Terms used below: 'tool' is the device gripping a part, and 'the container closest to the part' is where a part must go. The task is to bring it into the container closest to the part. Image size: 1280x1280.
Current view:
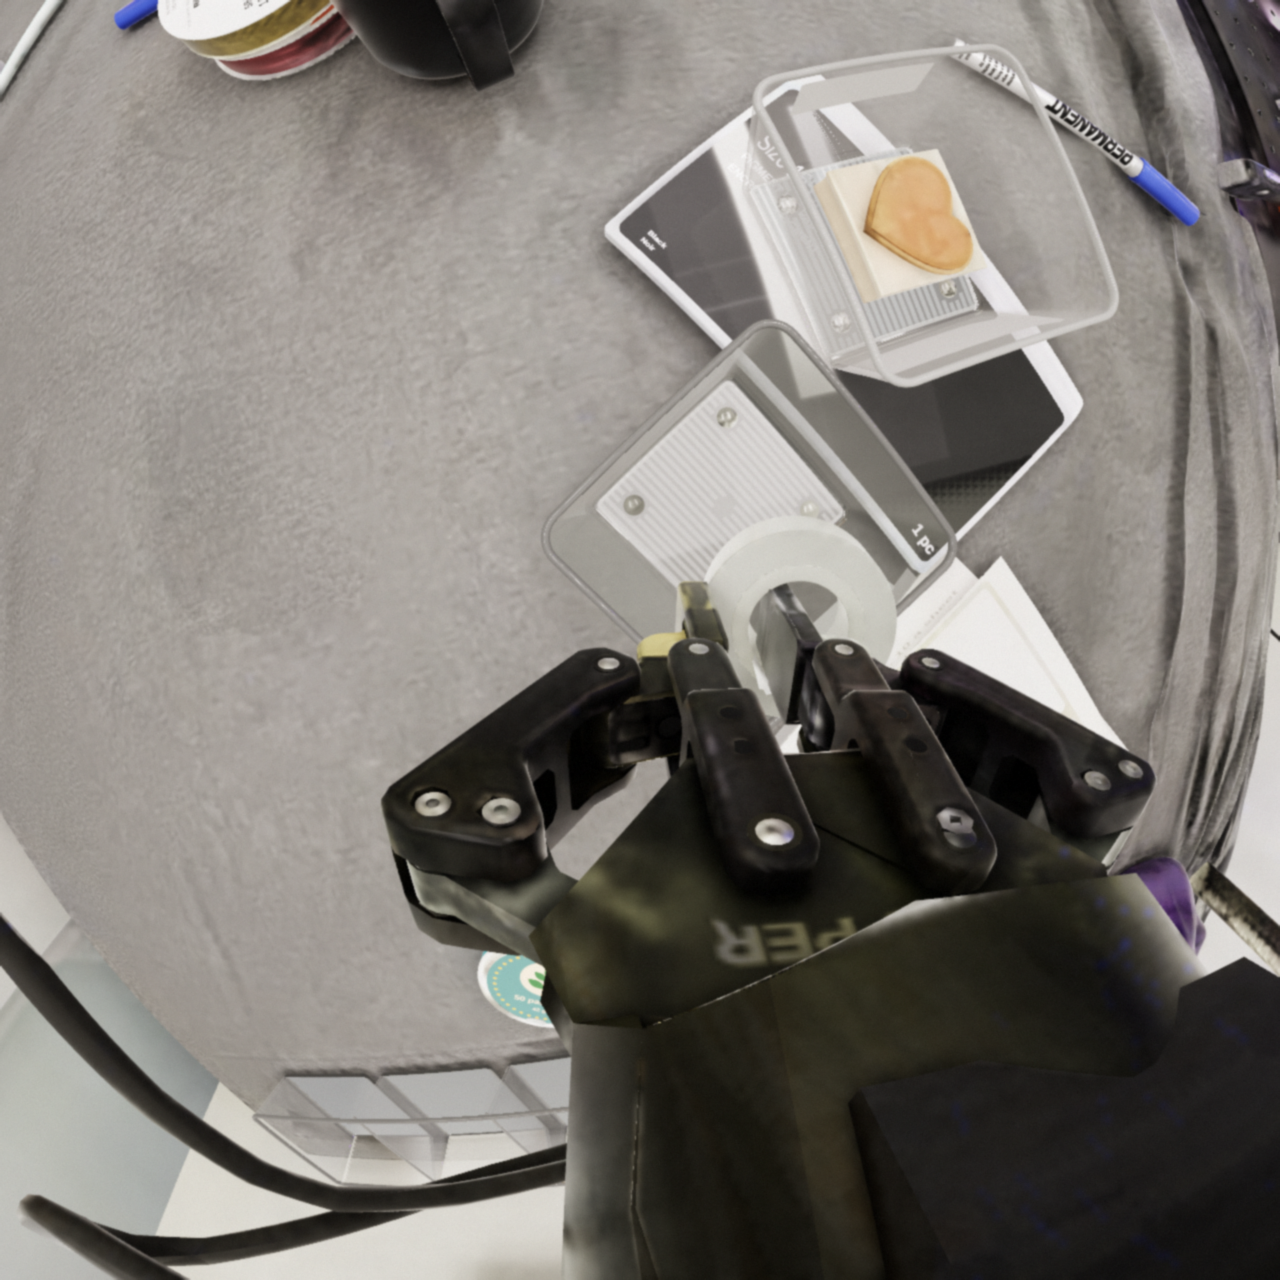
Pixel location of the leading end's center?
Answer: (792, 606)
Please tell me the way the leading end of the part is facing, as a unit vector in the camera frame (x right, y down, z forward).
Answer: [0.13, -0.38, 0.91]
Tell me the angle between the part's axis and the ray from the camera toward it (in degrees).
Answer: 20
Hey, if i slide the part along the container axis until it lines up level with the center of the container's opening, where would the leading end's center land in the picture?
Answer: (783, 596)
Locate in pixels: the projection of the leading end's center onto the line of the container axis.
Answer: (773, 548)
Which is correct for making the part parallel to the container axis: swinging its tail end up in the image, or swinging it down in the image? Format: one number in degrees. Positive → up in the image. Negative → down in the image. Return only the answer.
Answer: +3
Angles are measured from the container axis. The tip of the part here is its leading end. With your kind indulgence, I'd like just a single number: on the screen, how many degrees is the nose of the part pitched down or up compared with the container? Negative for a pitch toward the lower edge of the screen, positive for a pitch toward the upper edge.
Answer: +3°
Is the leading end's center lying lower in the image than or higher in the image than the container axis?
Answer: lower
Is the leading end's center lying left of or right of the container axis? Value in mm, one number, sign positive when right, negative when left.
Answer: +6.8
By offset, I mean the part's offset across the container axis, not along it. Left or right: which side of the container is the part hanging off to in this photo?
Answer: right
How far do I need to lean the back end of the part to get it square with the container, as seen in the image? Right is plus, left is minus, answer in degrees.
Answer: 10°
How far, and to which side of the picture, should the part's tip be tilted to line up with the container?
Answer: 10° to the left
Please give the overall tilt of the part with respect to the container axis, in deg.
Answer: 10
